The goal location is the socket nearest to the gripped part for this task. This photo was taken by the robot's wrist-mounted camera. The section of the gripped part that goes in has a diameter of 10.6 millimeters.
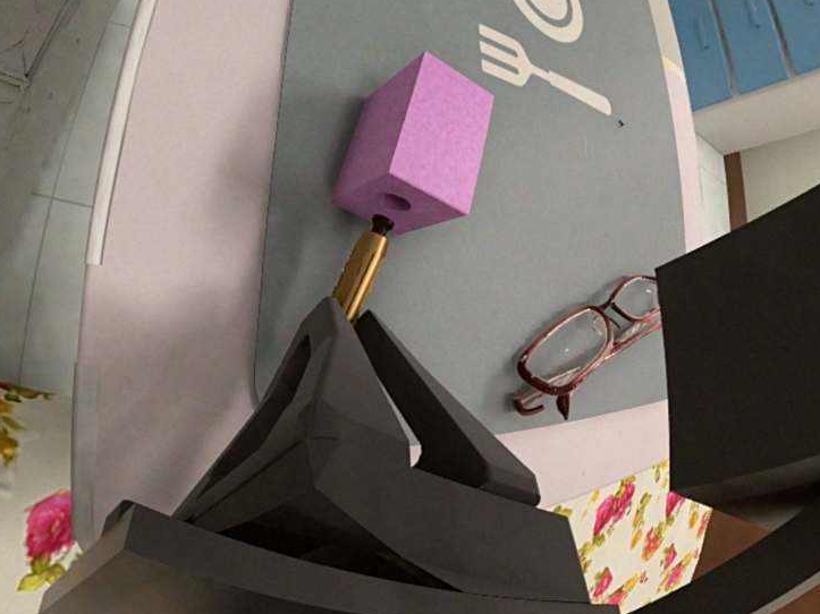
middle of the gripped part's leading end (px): (384, 219)
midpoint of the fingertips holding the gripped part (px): (338, 317)
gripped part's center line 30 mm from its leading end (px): (346, 301)
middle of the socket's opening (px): (392, 202)
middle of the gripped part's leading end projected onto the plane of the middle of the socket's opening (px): (389, 203)
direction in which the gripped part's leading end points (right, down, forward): [0.42, -0.86, 0.29]
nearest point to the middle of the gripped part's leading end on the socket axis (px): (387, 218)
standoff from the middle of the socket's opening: 6.1 mm
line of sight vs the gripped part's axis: 69 deg
